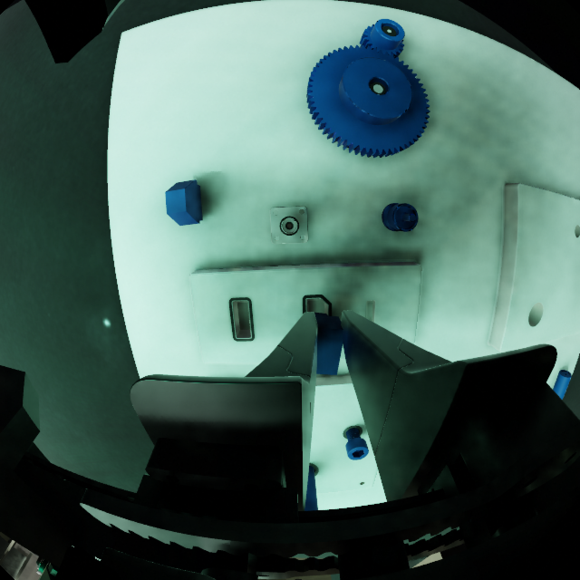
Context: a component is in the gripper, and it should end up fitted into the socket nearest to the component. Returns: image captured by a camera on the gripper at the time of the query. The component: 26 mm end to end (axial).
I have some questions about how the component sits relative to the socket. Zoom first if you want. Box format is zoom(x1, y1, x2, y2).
zoom(270, 270, 380, 380)
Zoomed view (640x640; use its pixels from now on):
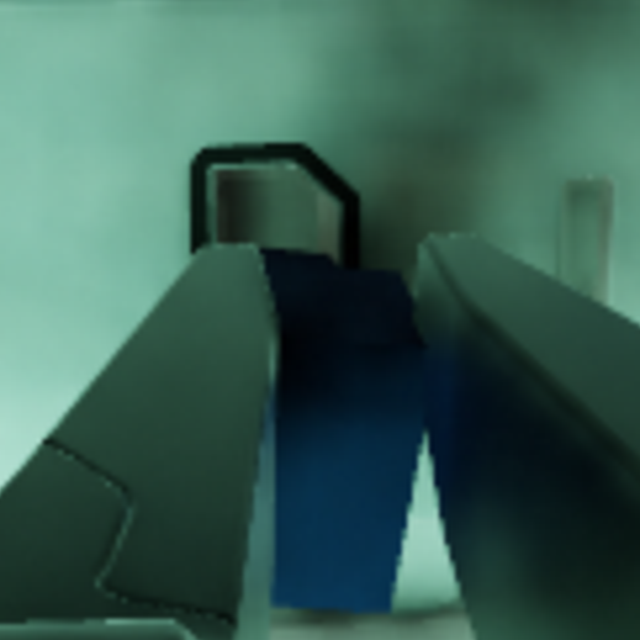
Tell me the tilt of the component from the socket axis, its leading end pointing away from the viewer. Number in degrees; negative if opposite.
+2
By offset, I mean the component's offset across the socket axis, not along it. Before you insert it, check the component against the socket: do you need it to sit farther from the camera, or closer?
Closer
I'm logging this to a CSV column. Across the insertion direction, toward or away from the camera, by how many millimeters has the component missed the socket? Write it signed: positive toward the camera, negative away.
-6.2
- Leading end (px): [292, 343]
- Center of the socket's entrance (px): [276, 273]
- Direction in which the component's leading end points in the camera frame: [0.00, -0.23, 0.97]
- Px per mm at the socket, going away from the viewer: 11.1
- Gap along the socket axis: 0.8 mm
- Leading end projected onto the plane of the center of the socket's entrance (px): [291, 339]
